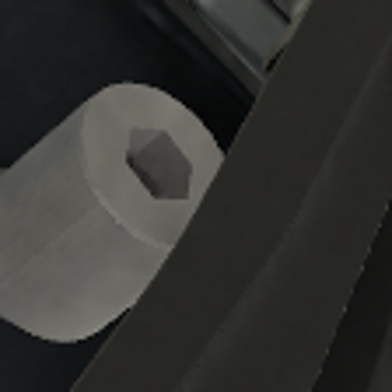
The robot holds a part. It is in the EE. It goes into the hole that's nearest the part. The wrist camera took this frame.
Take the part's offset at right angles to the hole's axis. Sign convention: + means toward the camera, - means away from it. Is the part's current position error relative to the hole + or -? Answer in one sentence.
The error is +.
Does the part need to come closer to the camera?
No.
